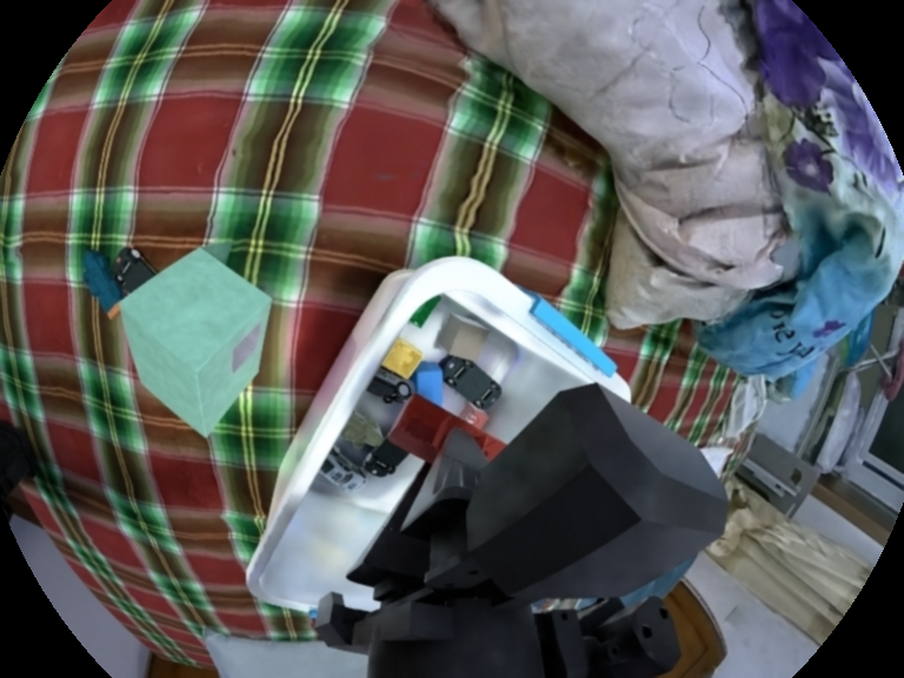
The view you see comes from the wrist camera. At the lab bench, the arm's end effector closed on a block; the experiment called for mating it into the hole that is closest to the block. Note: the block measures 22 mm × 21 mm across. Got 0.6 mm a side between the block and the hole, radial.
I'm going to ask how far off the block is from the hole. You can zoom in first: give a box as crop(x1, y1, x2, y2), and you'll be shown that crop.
crop(170, 250, 470, 550)
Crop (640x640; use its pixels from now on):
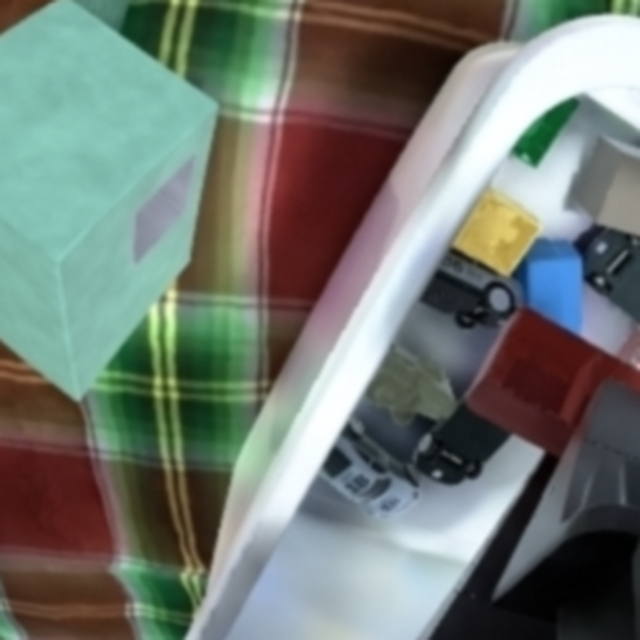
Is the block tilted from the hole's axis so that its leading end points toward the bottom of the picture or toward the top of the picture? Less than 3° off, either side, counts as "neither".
neither
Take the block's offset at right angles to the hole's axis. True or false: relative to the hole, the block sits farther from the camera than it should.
False
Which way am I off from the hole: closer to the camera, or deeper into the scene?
Closer to the camera.
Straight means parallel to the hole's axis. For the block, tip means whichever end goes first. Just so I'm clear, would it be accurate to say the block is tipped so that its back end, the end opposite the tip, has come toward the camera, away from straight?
Yes
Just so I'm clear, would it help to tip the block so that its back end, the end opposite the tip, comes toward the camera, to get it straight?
No
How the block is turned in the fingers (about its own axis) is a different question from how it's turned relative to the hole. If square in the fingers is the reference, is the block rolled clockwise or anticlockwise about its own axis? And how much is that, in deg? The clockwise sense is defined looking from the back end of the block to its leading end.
Anticlockwise, 23°
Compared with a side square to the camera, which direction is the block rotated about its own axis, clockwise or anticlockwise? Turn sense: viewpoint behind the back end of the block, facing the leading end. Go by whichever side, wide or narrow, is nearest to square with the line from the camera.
Clockwise
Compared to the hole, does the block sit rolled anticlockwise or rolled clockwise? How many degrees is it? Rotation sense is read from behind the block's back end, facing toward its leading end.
Anticlockwise, 10°
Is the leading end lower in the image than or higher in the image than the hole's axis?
Higher
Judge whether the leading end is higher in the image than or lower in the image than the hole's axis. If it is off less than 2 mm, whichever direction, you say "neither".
Higher
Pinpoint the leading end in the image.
(489, 355)
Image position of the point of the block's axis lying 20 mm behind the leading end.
(562, 396)
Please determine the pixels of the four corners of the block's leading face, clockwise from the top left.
(522, 301), (483, 378), (458, 405), (495, 335)
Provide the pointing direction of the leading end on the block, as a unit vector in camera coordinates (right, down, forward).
[-0.84, -0.53, -0.10]
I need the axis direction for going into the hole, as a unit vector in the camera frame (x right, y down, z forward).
[-0.83, -0.52, -0.18]
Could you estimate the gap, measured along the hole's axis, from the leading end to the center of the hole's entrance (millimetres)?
85.2 mm
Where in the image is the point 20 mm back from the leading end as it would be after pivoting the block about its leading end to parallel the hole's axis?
(561, 394)
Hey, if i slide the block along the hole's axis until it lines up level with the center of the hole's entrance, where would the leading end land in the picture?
(186, 164)
